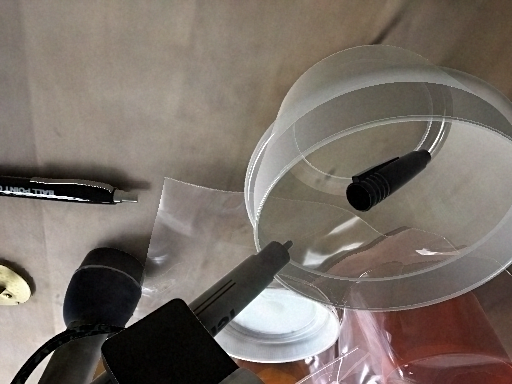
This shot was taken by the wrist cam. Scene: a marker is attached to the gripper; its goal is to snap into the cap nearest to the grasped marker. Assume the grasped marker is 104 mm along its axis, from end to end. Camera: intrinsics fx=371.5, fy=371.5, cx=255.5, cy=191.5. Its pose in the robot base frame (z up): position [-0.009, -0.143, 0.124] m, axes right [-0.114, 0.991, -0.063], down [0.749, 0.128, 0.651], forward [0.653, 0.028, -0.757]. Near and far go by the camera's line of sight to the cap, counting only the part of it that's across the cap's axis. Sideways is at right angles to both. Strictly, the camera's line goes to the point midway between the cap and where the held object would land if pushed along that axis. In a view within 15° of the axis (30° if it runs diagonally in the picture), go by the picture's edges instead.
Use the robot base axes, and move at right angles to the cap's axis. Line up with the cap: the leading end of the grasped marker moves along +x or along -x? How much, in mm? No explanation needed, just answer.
-x, 3 mm

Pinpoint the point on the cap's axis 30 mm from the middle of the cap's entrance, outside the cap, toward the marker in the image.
(306, 229)

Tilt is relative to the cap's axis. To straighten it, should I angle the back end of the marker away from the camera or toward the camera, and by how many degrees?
Away from the camera, 4 degrees

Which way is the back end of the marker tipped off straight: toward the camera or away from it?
The back end is tipped toward the camera.

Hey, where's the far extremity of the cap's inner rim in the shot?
(349, 202)

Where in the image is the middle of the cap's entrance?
(358, 197)

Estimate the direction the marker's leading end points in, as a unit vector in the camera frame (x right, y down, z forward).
[0.65, -0.43, 0.62]

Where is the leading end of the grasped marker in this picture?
(291, 241)

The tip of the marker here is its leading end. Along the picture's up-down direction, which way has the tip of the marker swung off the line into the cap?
Upward

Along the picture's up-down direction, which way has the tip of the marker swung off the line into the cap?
Upward

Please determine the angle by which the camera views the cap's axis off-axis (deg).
44°

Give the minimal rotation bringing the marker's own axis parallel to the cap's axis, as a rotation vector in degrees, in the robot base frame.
[8, 0, 0]

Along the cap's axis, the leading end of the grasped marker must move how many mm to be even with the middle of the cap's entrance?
36 mm

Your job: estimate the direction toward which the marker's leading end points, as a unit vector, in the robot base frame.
[0.01, 0.61, -0.79]

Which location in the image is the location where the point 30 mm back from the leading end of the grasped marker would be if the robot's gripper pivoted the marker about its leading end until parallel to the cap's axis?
(222, 285)

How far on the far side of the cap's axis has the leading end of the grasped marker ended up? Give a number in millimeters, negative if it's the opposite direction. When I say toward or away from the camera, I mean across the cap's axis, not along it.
3

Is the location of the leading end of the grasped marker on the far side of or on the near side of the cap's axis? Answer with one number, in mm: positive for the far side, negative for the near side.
3

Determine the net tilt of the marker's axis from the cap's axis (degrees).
8°
